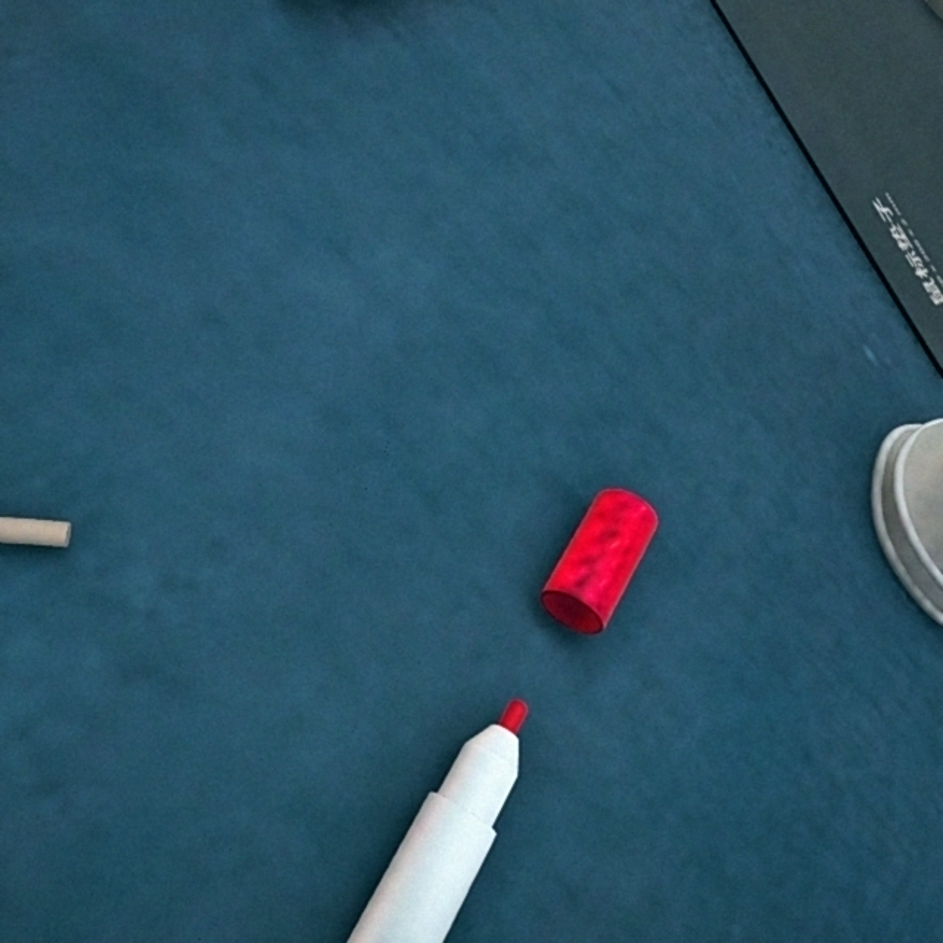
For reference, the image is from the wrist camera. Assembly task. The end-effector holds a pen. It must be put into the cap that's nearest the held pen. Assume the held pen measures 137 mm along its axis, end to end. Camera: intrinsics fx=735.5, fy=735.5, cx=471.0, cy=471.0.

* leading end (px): (521, 701)
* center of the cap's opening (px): (570, 613)
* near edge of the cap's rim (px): (577, 601)
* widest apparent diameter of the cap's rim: 63 px
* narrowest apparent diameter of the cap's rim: 26 px
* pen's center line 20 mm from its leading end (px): (473, 793)
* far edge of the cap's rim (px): (564, 624)
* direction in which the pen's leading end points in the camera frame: [0.49, -0.72, 0.49]
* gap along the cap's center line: 23.0 mm
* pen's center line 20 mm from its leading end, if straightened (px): (472, 792)
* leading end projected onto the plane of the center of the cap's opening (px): (570, 612)

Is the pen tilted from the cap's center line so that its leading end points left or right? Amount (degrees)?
1 degree left
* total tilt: 1 degree
